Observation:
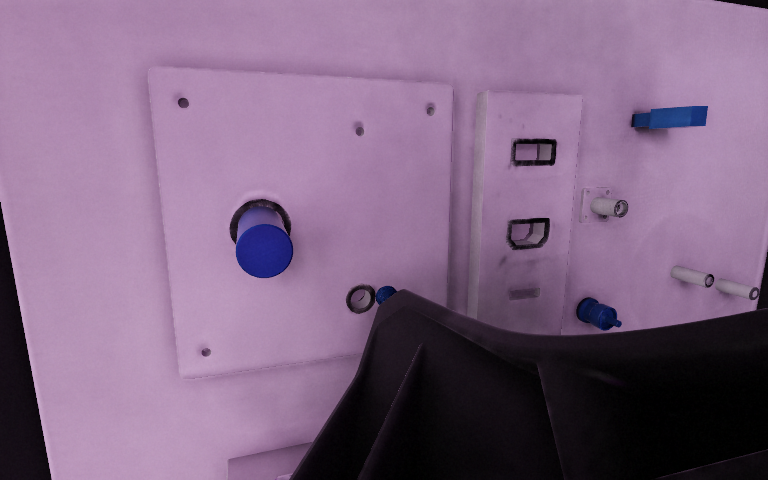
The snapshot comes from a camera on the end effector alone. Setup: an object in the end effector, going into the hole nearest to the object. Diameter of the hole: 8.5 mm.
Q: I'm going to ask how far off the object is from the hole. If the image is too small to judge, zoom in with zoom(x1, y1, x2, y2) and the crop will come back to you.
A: zoom(320, 230, 420, 330)
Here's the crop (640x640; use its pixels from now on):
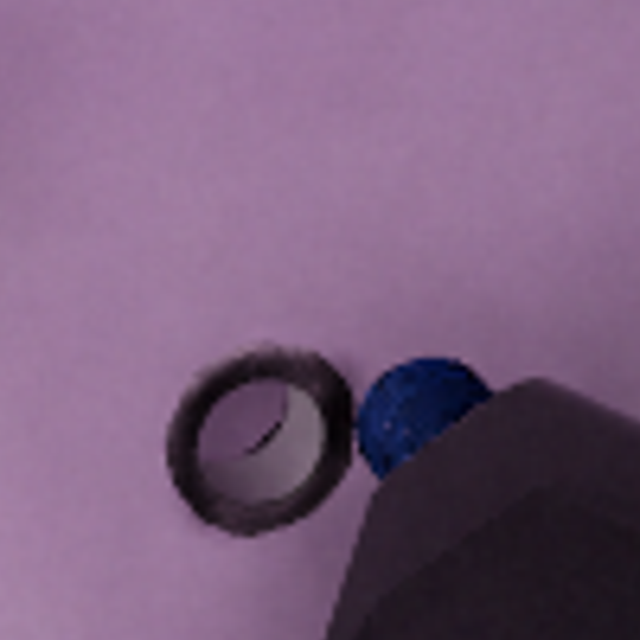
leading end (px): (421, 418)
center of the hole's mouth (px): (262, 444)
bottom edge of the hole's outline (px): (262, 507)
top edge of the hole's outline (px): (261, 380)
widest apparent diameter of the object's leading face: 142 px
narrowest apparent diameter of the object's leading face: 125 px
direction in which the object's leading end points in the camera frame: [-0.29, -0.23, 0.93]
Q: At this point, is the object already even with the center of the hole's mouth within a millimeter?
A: no
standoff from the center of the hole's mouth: 23.1 mm
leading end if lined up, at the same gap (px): (367, 576)
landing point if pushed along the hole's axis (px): (309, 305)
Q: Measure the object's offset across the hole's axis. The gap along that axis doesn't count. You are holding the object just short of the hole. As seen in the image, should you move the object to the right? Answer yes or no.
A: No
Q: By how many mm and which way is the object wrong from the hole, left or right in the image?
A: 3.2 mm right
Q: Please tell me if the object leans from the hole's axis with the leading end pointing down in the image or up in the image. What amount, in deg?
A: Hard to tell from this view: probably between 7.0° up and 23.0° down. A closer look or another angle would help.
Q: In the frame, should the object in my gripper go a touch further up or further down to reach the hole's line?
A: down
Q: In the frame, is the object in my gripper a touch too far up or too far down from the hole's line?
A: up
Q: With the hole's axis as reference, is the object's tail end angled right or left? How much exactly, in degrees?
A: Can't tell exactly from this view: probably between 10.0° left and 20.0° right. A closer look or another angle would help.
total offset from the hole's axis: 9.6 mm
